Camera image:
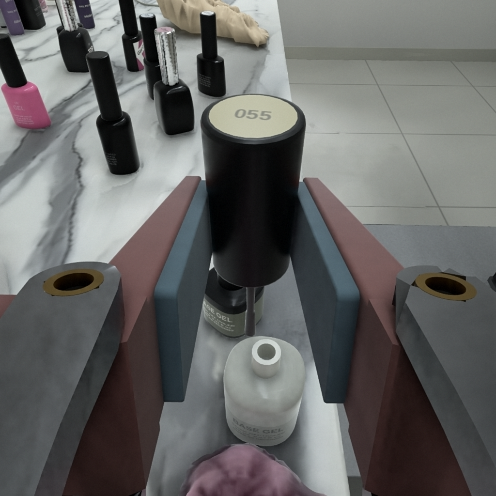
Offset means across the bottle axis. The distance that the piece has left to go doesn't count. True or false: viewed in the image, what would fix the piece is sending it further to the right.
True
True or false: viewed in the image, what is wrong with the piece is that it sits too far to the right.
False
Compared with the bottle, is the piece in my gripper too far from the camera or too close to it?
It's too close to the camera.
